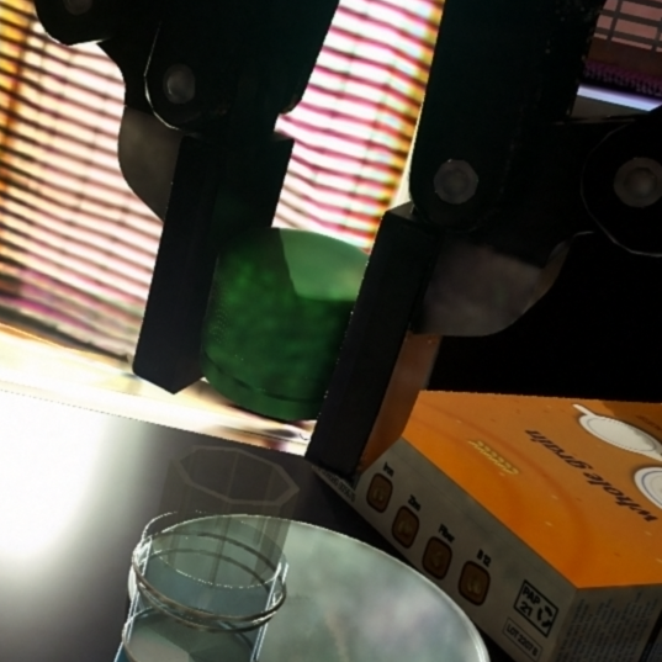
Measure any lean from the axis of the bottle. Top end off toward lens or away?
toward
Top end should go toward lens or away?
away
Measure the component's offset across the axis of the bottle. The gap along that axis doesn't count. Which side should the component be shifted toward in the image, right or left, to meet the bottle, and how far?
Left, 2.8 mm
